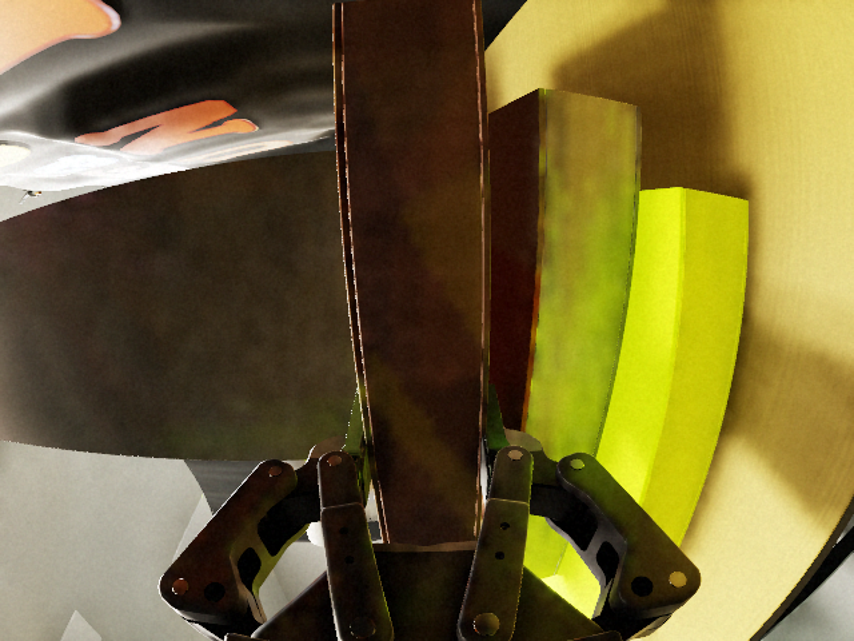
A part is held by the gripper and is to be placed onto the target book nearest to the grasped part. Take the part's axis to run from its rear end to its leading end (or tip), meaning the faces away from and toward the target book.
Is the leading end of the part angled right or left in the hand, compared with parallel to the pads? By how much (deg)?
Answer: 86 degrees right
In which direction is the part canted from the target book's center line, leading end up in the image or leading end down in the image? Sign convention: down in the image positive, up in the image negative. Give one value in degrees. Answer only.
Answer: 0
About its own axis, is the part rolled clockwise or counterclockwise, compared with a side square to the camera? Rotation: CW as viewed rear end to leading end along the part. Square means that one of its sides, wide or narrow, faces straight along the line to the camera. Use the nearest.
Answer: Clockwise
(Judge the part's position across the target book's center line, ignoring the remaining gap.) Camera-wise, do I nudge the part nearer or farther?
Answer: farther
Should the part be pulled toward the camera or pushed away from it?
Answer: pushed
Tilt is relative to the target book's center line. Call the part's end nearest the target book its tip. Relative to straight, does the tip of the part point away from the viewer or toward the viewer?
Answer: toward
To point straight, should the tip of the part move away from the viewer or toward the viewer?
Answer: away
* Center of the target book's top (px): [469, 343]
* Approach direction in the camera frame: [0.99, -0.06, 0.13]
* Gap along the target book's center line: 12 mm
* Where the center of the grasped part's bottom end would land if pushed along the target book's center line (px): [474, 339]
